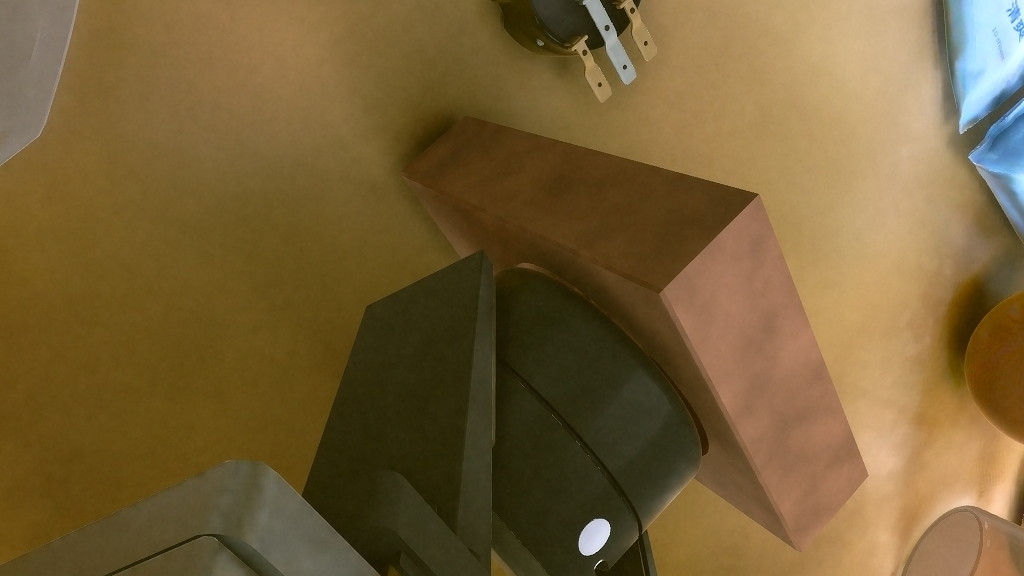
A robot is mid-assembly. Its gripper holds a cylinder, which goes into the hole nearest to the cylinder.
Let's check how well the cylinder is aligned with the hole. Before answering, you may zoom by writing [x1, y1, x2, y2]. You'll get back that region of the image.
[400, 110, 820, 530]
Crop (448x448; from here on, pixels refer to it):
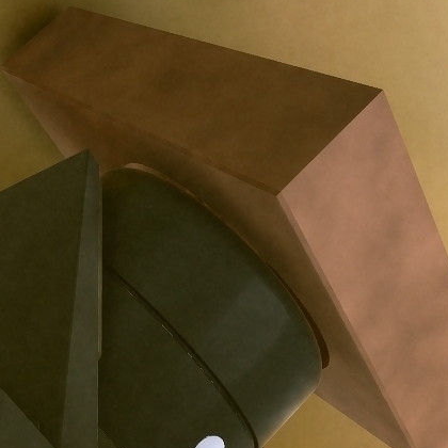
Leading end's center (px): (214, 270)
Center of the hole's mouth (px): (219, 267)
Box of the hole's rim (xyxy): [122, 163, 329, 369]
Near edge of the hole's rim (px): (246, 240)
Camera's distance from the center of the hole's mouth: 17.1 cm
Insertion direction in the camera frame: [0.71, -0.67, 0.21]
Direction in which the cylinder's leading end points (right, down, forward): [0.71, -0.65, 0.26]
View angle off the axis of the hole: 76.5 deg
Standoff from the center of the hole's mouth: 4 mm
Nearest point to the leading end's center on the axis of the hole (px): (207, 279)
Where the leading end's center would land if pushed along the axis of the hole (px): (227, 258)

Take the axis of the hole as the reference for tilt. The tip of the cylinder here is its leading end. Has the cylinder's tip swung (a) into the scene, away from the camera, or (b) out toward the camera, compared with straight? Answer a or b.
a

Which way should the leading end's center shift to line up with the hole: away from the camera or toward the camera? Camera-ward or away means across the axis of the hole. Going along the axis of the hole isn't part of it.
Away

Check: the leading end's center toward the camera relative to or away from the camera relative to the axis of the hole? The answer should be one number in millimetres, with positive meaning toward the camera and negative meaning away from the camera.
10
